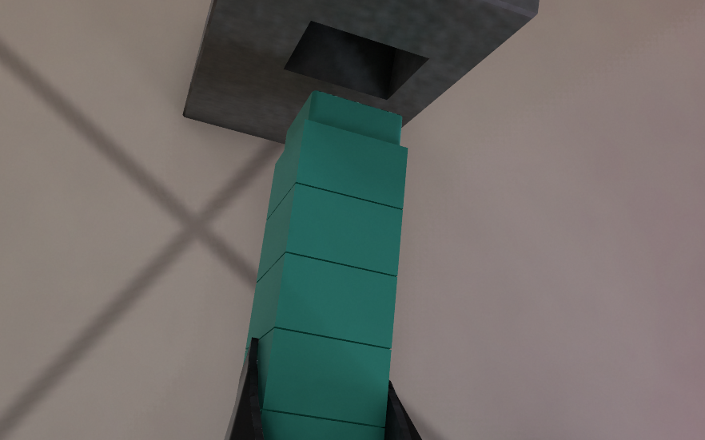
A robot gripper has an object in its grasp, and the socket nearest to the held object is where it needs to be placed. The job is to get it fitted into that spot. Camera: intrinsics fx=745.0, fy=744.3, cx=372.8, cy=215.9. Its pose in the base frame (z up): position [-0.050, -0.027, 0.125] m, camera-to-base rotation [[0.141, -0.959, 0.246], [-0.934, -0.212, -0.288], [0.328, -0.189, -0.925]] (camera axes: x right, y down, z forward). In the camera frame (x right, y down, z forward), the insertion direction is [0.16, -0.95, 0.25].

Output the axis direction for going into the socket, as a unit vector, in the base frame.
[1.00, -0.02, 0.00]

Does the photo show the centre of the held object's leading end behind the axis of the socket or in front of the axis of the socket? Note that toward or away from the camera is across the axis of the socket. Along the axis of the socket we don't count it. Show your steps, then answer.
Leading end at (343, 123), socket at (352, 64)
Gap along the axis ≈ 8.8 mm
Pushed straight in, it lands at (350, 83)
Its miss has a component of 19.8 px away from the viewer
Scale that way ≈ 2.16 px/mm
Offset = 19.8 / 2.16 = 9.2 mm
So: Behind

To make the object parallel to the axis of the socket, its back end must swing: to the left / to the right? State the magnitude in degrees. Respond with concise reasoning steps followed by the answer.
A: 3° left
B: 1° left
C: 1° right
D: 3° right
Leading end at (343, 123)
50 mm back along its center line: (312, 369)
If it were straight, that would be at (296, 372)
The difference has a component of 15.3 px to the right
At about 5.56 px/mm, that's 15.3 / 5.56 = 2.8 mm
Its back end leans asin(2.8 / 50) = 3° that way, so its leading end points to the left
So: A

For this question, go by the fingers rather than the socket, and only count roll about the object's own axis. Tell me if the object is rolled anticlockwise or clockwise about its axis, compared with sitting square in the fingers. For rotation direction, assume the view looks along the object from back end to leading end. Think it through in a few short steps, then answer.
Across its leading end, its midline runs from (299, 110) to (385, 135)
Square in the fingers, that would run from (298, 111) to (386, 134)
So it's rolled about 2° clockwise
So: Clockwise

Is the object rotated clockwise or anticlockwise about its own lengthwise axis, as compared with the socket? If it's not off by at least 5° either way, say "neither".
neither

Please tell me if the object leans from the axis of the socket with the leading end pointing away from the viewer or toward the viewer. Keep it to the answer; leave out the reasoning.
Away

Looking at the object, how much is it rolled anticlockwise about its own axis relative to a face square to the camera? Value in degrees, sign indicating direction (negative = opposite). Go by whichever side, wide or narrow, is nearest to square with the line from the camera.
-16

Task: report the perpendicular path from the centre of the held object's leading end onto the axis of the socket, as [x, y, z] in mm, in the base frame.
[0.1, 2.4, 8.9]
